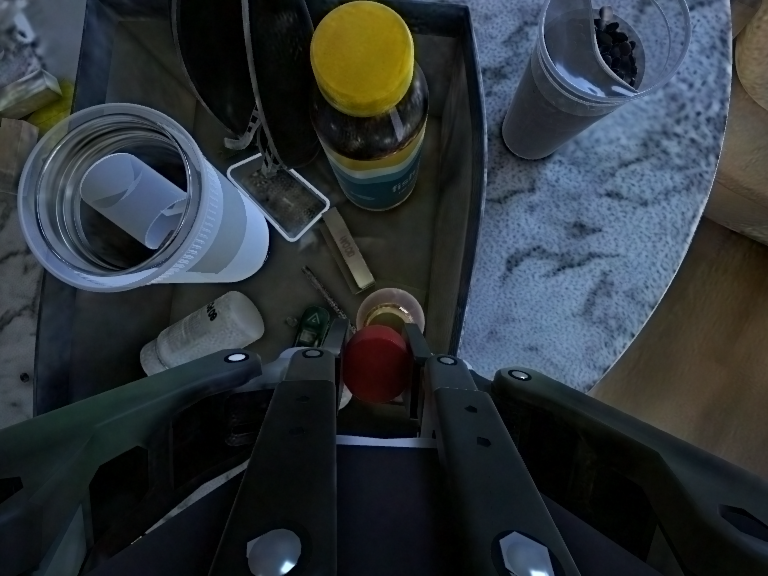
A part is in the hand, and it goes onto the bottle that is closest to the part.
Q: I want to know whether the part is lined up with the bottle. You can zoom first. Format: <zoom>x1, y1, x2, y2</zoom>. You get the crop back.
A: <zoom>300, 270, 440, 410</zoom>
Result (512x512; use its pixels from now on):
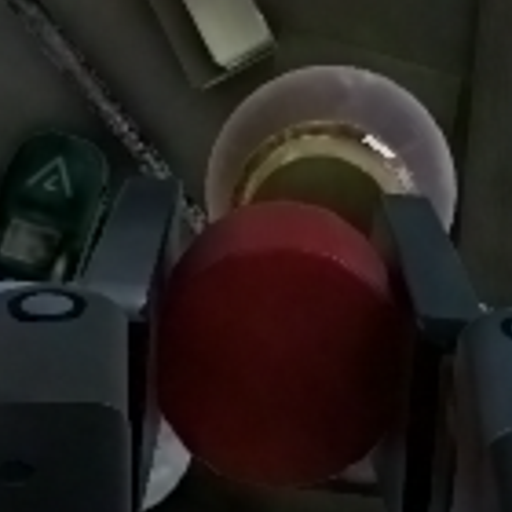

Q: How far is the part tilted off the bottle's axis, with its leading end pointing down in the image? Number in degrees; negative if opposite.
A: -14

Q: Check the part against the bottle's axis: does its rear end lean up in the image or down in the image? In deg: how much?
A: 14° down

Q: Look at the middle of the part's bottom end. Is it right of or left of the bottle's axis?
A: left

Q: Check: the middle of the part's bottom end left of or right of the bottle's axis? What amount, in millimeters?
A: 3.6 mm left

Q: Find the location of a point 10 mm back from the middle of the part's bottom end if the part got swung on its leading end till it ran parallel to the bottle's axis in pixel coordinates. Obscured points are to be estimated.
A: [273, 324]

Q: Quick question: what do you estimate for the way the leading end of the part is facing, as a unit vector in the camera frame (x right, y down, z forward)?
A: [-0.03, -0.20, 0.98]

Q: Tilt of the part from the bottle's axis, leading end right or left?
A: left

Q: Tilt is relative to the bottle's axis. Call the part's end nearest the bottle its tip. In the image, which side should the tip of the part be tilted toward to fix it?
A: Right

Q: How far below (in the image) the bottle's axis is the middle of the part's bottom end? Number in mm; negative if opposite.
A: 6.5
